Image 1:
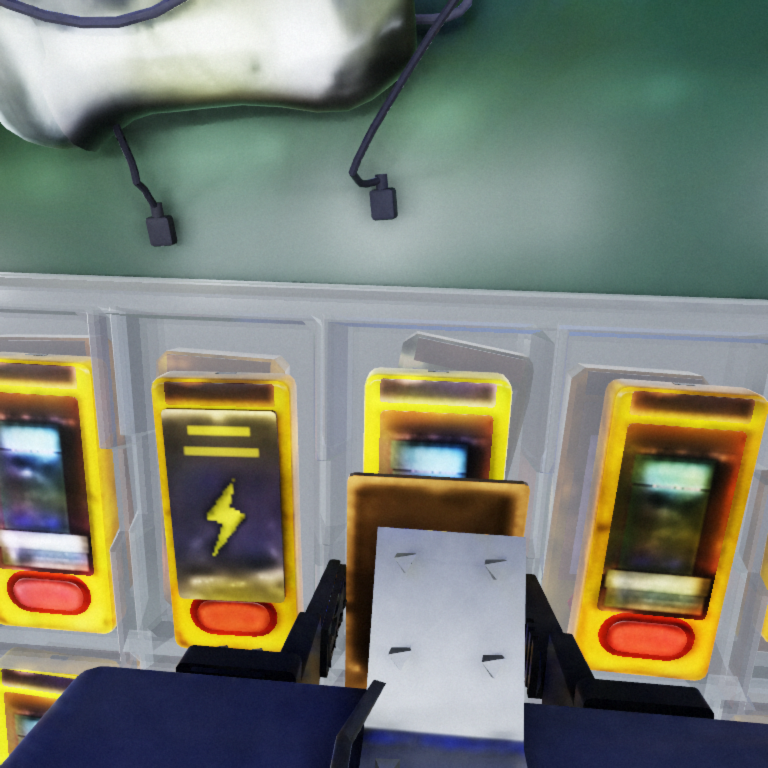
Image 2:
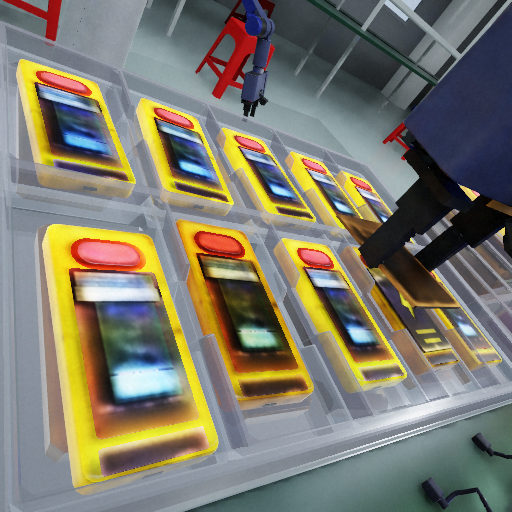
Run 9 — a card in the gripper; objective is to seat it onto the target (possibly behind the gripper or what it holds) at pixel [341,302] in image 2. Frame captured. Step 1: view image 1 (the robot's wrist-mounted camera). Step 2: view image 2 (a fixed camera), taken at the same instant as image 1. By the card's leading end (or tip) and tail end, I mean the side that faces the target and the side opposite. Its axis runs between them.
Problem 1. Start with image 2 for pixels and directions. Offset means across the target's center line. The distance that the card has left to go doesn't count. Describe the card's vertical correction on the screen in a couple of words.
Move it up

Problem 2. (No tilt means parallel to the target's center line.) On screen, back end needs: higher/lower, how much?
Lower, 6°

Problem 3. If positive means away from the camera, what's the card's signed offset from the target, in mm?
-1 mm

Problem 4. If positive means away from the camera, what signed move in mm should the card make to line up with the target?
+1 mm

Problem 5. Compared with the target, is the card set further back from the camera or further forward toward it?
Further forward
